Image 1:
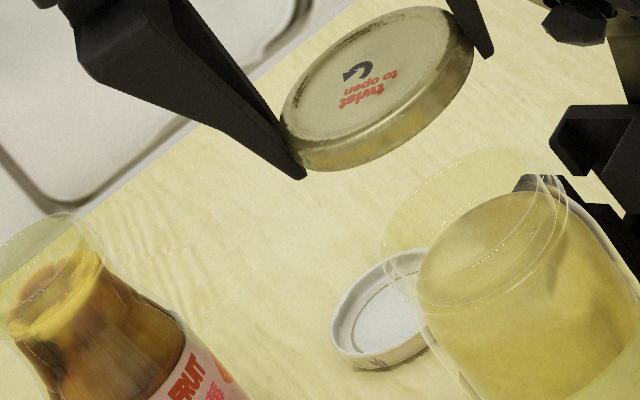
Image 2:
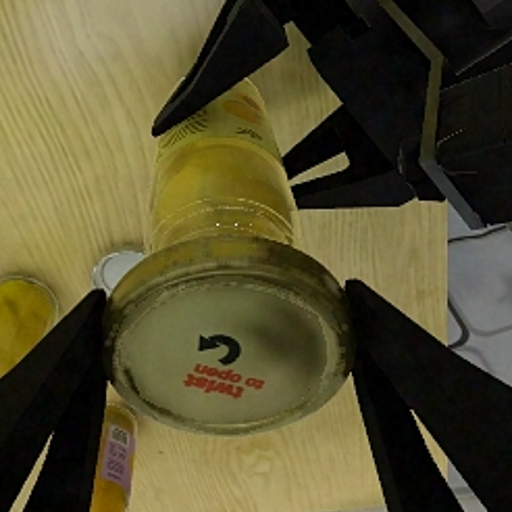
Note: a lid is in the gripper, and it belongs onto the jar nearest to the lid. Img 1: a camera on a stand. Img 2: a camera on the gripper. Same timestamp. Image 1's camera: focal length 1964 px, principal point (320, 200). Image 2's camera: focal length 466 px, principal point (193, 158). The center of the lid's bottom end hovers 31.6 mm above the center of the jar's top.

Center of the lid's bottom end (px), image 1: (381, 97)
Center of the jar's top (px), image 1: (459, 212)
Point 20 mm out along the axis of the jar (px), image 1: (420, 158)
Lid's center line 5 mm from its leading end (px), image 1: (372, 83)
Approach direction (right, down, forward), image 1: [0.53, 0.69, 0.49]
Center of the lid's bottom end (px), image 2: (226, 331)
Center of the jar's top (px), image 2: (224, 289)
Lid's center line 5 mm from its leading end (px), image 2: (227, 350)
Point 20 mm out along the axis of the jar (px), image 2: (228, 343)
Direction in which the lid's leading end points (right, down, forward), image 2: [0.01, -0.48, 0.88]
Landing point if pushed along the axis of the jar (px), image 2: (220, 243)
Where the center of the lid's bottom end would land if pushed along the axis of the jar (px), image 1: (442, 181)

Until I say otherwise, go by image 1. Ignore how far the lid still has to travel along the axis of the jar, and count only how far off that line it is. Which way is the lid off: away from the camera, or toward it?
away

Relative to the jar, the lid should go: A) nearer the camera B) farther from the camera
A

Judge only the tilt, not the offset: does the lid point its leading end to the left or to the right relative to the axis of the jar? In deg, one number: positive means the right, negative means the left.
0

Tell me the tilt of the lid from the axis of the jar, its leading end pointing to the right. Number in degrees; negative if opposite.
0

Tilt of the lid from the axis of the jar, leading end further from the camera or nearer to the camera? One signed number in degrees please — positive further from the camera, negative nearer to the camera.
0
